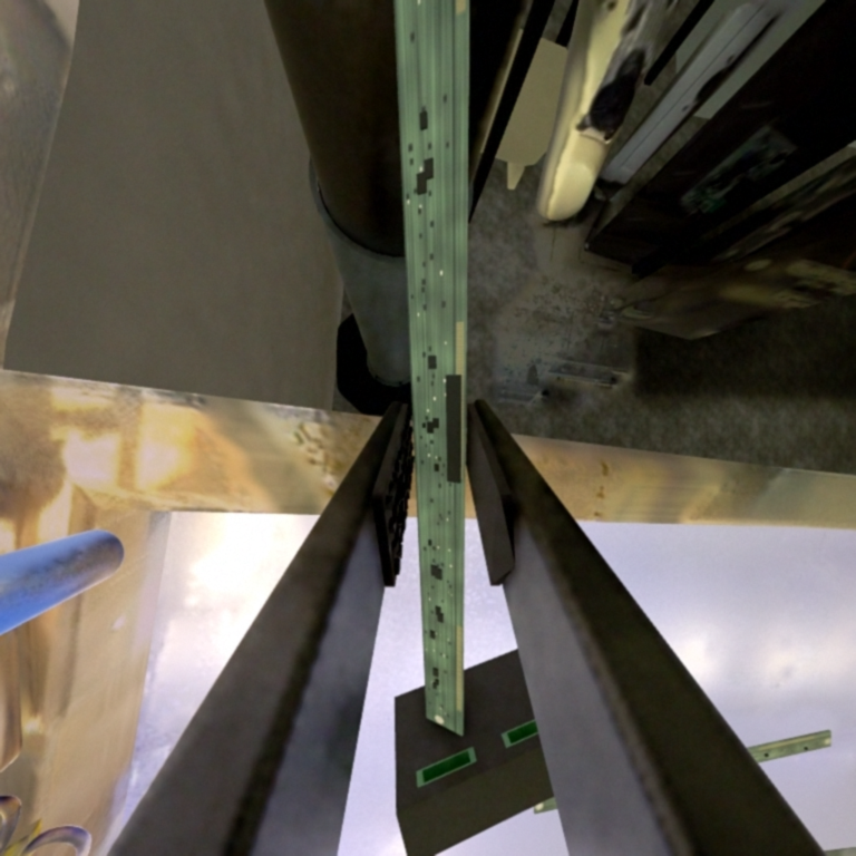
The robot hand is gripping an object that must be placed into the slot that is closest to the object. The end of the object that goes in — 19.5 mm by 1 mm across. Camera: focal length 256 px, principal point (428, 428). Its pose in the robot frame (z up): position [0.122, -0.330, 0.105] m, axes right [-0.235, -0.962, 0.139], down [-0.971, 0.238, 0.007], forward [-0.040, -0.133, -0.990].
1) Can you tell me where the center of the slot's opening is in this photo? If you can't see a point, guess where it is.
(446, 766)
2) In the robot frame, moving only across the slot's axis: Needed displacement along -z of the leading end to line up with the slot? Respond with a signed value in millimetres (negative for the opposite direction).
-12.5
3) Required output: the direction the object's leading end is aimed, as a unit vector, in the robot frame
[-0.96, 0.17, -0.24]
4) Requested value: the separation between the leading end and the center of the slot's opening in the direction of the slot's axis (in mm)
3.9
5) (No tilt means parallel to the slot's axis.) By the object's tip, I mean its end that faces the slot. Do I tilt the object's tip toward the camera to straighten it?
Yes.
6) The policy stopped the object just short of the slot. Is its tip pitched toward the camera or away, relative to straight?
Its tip is pitched away from the camera.
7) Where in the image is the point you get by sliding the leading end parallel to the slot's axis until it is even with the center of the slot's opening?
(446, 732)
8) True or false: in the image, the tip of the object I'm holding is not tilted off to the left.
False
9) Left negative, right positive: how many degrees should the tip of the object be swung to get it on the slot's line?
8°
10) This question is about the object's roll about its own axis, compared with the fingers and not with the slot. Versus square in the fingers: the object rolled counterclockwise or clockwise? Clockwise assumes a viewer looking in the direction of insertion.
clockwise
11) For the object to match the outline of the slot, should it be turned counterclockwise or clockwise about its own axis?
counterclockwise
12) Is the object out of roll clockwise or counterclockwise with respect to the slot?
clockwise
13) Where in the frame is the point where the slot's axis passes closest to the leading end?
(444, 758)
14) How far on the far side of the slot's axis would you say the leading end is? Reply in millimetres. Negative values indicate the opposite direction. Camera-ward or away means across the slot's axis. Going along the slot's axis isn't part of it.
12.2
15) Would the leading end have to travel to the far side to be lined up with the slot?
no
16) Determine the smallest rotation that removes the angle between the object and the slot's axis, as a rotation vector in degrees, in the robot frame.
[0, 14, 10]
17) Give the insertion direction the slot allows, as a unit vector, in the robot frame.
[-1.00, 0.00, 0.00]
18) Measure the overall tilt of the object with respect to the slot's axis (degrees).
17
